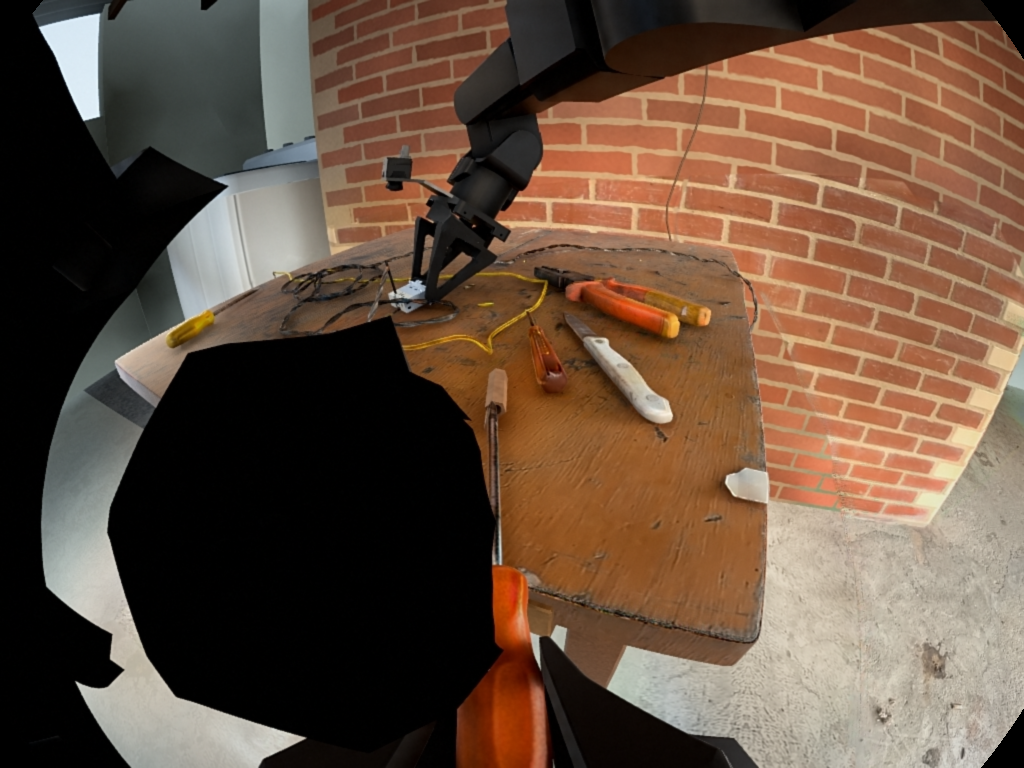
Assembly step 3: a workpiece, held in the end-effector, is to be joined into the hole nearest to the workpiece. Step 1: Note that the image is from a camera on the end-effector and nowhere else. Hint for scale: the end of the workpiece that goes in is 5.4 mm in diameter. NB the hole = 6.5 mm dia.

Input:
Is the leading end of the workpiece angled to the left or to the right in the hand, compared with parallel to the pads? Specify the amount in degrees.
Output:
0°
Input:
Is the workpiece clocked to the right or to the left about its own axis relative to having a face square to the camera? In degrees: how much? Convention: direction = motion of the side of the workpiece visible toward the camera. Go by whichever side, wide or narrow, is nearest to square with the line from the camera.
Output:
Unclear from this view: probably between 7° right and 36° right. A closer look or another angle would help.
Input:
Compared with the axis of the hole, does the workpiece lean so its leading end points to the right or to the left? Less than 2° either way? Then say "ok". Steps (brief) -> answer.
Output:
Leading end at x=491, y=401
50 mm back along its center line: x=493, y=466
If it were straight, that would be at x=485, y=464
The difference has a component of 7.7 px to the right
At about 2.3 px/mm, that's 7.7 / 2.3 = 3.3 mm
Its tail end leans asin(3.3 / 50) = 4° that way, so its leading end points to the left
So: Left
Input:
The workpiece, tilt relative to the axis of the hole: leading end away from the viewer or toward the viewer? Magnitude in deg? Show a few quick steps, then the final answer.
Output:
Leading end at x=491, y=401
50 mm back along its center line: x=493, y=466
If it were straight, that would be at x=485, y=464
The difference has a component of 1.4 px away from the viewer
At about 1.69 px/mm, that's 1.4 / 1.69 = 0.8 mm
Its tail end leans asin(0.8 / 50) = 1° that way, so its leading end points toward the viewer
So: 1° toward
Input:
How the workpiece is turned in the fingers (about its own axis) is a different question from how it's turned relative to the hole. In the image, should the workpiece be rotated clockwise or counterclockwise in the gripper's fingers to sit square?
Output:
counterclockwise
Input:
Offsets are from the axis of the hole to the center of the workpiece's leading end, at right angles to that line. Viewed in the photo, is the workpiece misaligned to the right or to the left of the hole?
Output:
Left
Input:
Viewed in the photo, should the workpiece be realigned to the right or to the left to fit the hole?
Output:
Right
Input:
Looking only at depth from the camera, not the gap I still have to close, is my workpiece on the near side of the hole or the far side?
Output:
It's on the near side.
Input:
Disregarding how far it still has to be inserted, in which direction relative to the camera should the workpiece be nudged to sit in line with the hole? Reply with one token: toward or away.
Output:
away
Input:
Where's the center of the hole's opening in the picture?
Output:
x=495, y=409
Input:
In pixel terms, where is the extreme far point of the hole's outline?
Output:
x=495, y=414
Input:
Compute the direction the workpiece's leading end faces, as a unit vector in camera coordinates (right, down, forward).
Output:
[-0.05, -0.53, 0.84]
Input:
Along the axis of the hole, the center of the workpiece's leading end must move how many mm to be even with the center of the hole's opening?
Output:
3.3 mm
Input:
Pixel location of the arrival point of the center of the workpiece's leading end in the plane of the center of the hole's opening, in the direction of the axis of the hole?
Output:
x=492, y=398
